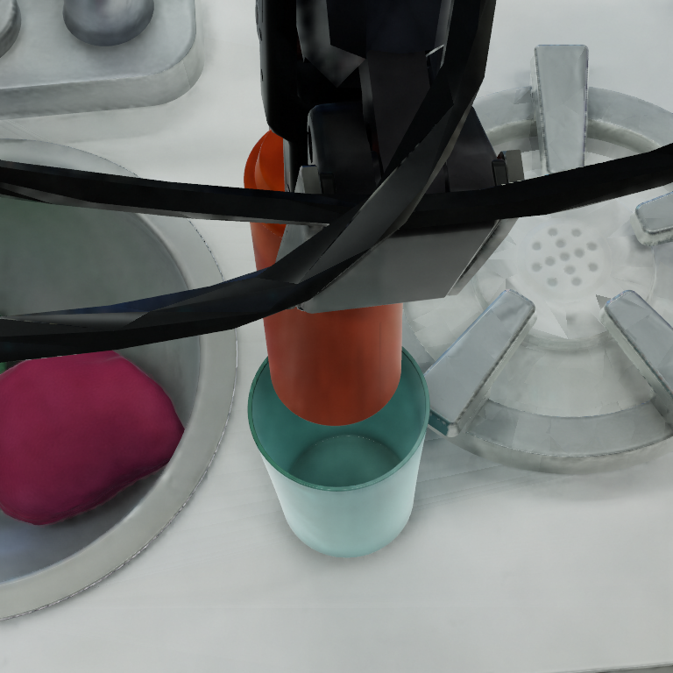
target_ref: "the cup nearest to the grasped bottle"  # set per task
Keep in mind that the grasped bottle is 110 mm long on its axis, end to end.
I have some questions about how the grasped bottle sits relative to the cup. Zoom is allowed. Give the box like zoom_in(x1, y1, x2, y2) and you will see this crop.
zoom_in(130, 240, 470, 580)
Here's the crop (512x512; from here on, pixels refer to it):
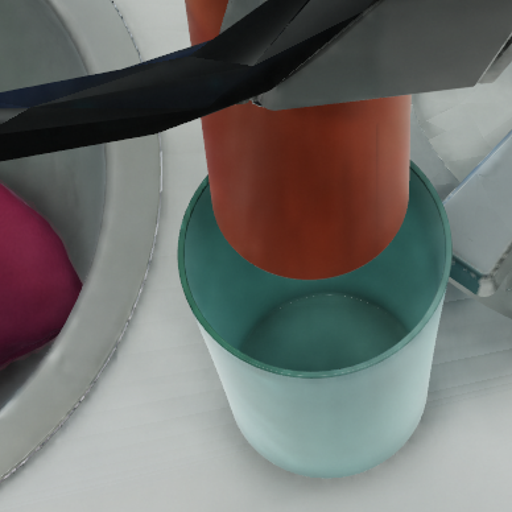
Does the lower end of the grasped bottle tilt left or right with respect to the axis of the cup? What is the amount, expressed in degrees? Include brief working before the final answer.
Lower end at (310, 196)
20 mm back along its center line: (307, 135)
If it were straight, that would be at (305, 145)
The difference has a component of 2.6 px right
At about 6.09 px/mm, that's 2.6 / 6.09 = 0.4 mm
Its top leans asin(0.4 / 20) = 1° that way, so its lower end points left
=> left, 1°
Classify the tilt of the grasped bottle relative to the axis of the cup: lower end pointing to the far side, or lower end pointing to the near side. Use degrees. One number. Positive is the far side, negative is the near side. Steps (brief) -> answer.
If it were straight, the grasped bottle would be seen about 25° from end-on
It's seen about 30° from end-on
Its top leans 30 - 25 = 5° to the far side, so its lower end points to the near side
=> -5
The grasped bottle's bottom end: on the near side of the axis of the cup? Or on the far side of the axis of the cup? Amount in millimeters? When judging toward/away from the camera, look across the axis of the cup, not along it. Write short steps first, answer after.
Lower end at (310, 196), cup at (314, 248)
Gap along the axis ≈ 4.0 mm
Pushed straight in, it lands at (311, 206)
Its miss has a component of 42.1 px to the far side
Scale that way ≈ 5.31 px/mm
Offset = 42.1 / 5.31 = 7.9 mm
=> far side, 7.9 mm
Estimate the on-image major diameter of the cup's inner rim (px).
262 px
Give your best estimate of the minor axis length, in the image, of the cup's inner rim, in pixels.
238 px
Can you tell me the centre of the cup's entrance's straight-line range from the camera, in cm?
41.3 cm
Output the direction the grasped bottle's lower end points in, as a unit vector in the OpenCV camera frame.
[0.03, 0.51, 0.86]
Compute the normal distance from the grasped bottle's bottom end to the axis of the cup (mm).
7.9 mm
